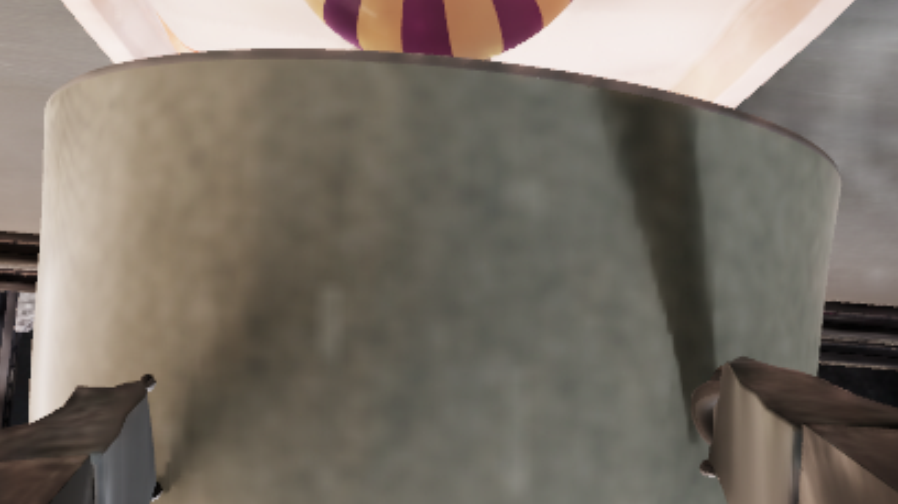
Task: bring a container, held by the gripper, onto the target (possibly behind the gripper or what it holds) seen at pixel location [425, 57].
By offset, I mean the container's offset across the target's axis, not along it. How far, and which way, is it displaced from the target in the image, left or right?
3.5 mm right

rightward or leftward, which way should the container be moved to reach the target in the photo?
leftward

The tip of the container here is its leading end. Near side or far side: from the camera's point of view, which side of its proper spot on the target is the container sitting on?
Near side

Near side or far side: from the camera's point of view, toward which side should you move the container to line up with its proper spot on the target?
Far side

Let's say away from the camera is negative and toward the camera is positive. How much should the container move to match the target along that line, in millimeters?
-3.6 mm
